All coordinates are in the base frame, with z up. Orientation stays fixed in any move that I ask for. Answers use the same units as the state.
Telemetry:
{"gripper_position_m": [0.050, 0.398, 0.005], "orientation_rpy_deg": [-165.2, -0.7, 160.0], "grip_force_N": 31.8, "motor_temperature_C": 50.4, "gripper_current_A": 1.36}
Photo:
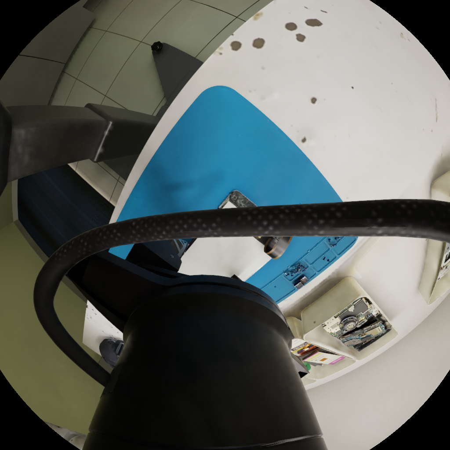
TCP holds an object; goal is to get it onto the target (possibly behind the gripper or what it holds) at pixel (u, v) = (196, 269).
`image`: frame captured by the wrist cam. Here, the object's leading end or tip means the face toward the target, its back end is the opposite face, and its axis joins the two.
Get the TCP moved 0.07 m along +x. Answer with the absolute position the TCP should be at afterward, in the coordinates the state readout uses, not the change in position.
[0.120, 0.398, 0.005]
